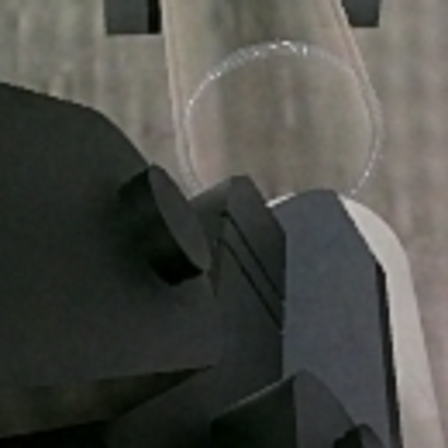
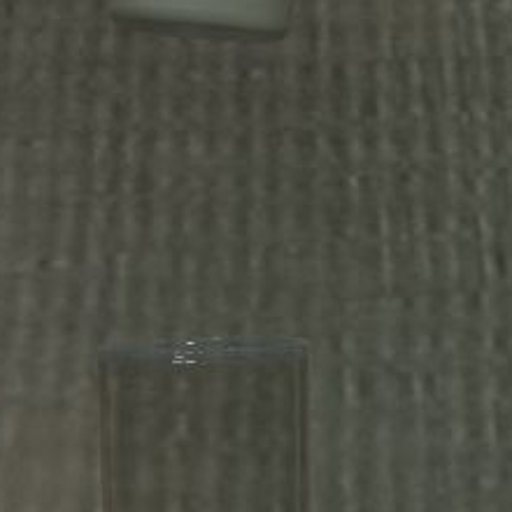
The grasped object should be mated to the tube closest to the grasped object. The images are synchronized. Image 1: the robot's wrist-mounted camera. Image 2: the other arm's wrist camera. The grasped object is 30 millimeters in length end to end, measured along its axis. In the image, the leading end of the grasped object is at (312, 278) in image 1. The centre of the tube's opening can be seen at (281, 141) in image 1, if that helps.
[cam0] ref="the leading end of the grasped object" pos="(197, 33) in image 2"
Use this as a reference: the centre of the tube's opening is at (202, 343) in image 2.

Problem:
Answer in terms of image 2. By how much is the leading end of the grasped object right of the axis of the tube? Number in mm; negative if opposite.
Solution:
0
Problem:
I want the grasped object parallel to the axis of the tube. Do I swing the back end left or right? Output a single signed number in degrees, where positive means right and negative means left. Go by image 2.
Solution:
-7.4
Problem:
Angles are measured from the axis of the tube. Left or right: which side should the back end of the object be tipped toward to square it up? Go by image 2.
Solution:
Left
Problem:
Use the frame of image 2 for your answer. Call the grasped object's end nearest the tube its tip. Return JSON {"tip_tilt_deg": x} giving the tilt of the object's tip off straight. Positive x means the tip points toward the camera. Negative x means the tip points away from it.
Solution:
{"tip_tilt_deg": -2.7}
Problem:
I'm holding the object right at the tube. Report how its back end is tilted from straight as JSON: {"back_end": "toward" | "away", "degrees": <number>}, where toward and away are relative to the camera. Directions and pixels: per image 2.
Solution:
{"back_end": "toward", "degrees": 2.7}
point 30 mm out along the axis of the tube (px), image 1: (316, 293)
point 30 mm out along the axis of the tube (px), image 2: (196, 4)
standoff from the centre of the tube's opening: 28 mm
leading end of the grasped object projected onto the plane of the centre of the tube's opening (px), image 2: (203, 343)
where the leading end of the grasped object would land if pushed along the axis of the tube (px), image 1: (280, 140)
